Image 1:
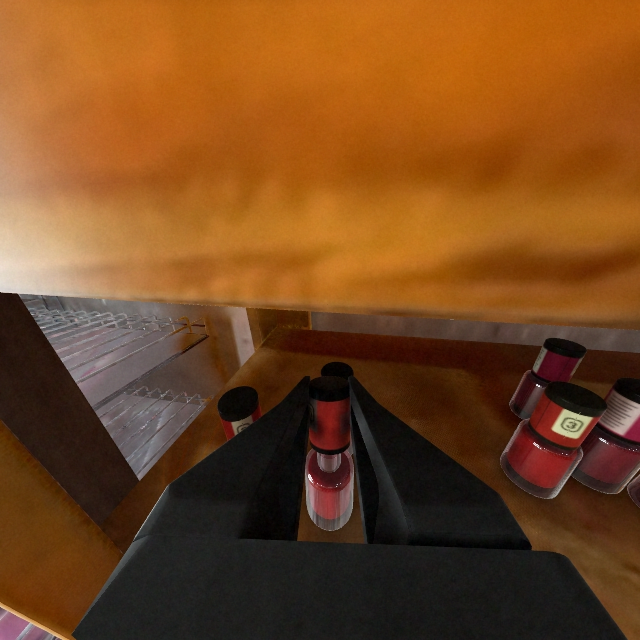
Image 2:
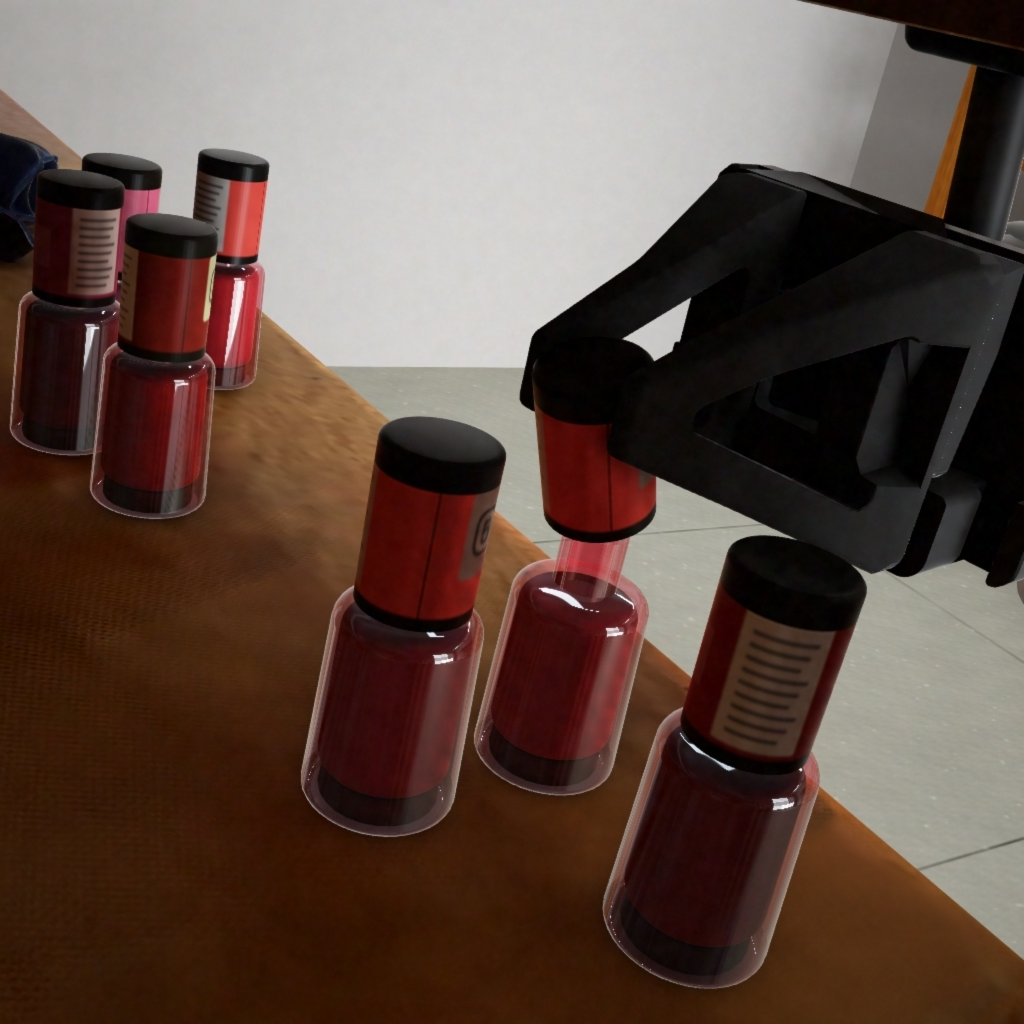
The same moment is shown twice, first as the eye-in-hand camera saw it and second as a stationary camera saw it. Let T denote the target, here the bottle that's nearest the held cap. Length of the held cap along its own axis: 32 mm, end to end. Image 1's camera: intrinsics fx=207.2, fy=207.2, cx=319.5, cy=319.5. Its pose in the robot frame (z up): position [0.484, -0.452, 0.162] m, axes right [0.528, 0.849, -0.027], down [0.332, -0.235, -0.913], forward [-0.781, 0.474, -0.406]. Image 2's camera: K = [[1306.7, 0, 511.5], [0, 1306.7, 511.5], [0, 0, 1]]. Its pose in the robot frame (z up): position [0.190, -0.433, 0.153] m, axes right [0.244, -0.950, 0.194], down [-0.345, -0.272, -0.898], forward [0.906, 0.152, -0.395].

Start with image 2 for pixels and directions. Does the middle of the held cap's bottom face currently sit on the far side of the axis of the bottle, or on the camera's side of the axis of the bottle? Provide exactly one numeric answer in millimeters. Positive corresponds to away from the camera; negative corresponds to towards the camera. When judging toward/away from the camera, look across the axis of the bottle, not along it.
0.1
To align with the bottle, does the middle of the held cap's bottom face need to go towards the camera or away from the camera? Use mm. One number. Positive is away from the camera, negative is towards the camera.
-0.1
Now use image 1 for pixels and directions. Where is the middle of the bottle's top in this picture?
(328, 446)
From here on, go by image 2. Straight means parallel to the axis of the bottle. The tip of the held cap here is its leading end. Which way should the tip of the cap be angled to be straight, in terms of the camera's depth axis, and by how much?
Toward the camera, 16°
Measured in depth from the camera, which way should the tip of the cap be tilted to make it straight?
Toward the camera
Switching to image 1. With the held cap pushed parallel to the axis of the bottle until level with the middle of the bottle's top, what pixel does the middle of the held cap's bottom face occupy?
(329, 446)
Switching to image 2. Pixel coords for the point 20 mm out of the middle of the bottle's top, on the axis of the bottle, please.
(621, 434)
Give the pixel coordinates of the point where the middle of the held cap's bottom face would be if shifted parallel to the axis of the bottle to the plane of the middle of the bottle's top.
(594, 528)
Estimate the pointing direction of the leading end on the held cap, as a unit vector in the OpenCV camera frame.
[0.08, 0.79, 0.60]
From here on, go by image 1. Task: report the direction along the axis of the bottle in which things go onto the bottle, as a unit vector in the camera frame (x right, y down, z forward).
[0.03, 0.91, 0.41]
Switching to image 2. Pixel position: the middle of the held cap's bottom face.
(599, 507)
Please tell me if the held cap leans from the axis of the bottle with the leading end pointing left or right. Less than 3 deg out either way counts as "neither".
Right
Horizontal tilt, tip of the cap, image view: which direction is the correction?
Left
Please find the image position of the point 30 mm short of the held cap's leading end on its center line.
(593, 373)
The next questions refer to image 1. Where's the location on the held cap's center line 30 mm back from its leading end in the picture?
(329, 385)
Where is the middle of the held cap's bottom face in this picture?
(329, 440)
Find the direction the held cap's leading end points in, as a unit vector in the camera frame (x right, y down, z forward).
[0.01, 1.00, 0.06]
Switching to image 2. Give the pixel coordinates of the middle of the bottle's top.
(597, 529)
